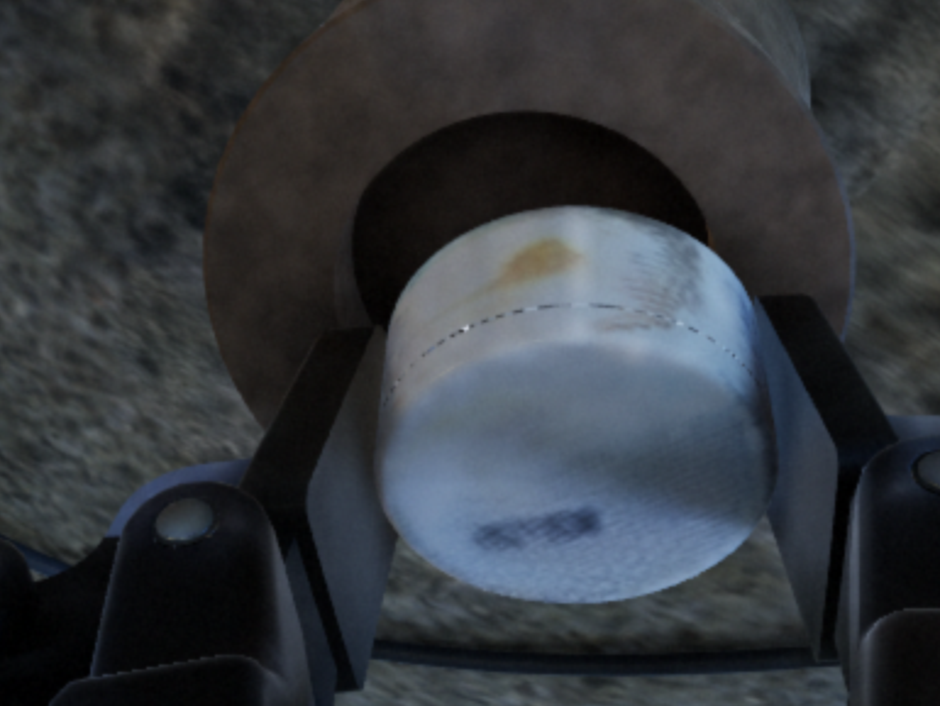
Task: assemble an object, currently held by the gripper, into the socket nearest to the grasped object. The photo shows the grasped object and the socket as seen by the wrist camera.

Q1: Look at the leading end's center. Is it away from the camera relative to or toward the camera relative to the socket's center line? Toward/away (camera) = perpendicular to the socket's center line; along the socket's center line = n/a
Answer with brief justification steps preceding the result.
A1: Leading end at (573, 360), socket at (526, 300)
Gap along the axis ≈ 4.9 mm
Pushed straight in, it lands at (573, 339)
Its miss has a component of 37.3 px away from the camera
Scale that way ≈ 7.92 px/mm
Offset = 37.3 / 7.92 = 4.7 mm
Final answer: away

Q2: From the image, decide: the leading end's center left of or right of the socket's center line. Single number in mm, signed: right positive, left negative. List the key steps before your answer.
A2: Leading end at (573, 360), socket at (526, 300)
Gap along the axis ≈ 4.9 mm
Pushed straight in, it lands at (573, 339)
Its miss has a component of 48.2 px right
Scale that way ≈ 8.89 px/mm
Offset = 48.2 / 8.89 = 5.4 mm
Final answer: +5.4

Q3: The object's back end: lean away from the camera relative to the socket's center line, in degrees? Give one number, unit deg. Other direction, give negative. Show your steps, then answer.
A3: If it were straight, the object would be seen about 29° from end-on
It's seen about 42° from end-on
Its back end leans 42 - 29 = 13° away from the camera, so its leading end points toward the camera
Final answer: +13

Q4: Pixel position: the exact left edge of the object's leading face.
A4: (387, 357)

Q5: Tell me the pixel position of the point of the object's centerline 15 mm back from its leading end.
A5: (576, 462)

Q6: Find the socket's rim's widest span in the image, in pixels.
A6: 387 px

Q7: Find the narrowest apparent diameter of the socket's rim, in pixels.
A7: 348 px

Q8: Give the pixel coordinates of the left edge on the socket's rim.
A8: (333, 296)

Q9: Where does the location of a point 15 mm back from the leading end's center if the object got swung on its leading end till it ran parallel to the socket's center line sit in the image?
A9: (575, 436)
